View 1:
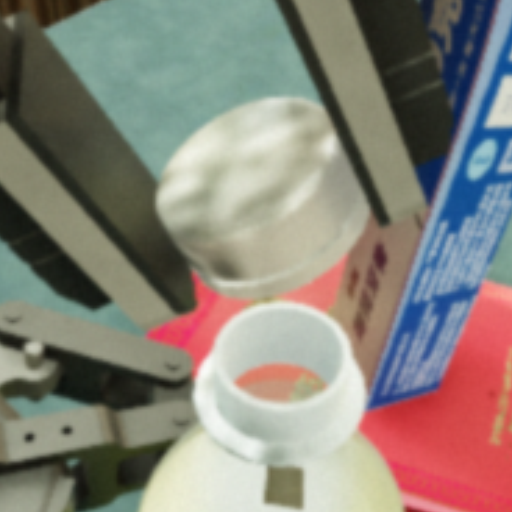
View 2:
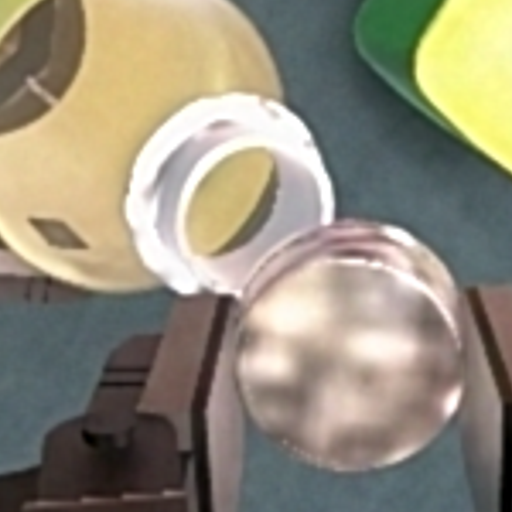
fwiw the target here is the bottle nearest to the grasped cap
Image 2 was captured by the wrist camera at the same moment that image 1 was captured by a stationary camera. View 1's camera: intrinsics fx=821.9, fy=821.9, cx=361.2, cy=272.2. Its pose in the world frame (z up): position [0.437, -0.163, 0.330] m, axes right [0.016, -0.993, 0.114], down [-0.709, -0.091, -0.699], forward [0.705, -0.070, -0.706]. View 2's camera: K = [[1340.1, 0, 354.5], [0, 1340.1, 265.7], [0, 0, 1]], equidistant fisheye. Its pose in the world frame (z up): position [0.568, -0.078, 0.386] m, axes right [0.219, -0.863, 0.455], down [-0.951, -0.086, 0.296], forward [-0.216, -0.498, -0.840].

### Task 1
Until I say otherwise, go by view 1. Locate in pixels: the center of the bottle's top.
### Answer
[283, 351]

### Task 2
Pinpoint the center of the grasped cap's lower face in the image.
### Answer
[280, 222]

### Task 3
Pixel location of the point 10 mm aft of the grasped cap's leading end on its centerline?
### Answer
[250, 173]

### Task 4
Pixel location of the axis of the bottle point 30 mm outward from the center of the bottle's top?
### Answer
[292, 227]

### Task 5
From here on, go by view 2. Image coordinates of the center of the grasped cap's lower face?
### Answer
[349, 330]

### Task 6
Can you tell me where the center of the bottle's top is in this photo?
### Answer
[256, 218]

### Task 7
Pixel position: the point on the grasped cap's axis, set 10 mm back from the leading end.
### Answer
[350, 359]

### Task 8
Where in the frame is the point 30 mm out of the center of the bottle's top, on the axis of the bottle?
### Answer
[350, 281]

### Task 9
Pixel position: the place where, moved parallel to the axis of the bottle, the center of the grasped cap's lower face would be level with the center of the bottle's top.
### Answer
[239, 248]

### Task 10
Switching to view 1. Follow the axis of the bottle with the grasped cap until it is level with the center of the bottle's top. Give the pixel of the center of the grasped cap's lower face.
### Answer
[271, 372]

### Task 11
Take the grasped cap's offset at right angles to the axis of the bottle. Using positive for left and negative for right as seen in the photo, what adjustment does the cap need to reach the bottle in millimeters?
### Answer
-2 mm

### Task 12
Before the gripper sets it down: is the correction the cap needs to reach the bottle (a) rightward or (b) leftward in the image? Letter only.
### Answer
a

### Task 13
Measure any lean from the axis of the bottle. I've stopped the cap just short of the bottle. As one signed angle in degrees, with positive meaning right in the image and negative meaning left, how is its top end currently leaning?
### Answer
-26°

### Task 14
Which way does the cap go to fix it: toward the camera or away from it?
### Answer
Away from the camera, 5 mm.

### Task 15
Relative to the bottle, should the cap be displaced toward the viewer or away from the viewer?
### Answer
Away from the viewer

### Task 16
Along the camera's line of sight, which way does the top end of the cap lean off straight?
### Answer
Toward the camera

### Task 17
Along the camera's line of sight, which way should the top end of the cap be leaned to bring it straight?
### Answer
Away from the camera

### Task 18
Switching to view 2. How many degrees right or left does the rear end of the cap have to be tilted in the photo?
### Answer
26° right.

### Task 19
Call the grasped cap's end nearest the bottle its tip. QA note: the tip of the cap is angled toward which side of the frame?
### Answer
Right

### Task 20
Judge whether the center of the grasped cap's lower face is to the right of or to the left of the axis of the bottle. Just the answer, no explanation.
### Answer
Left
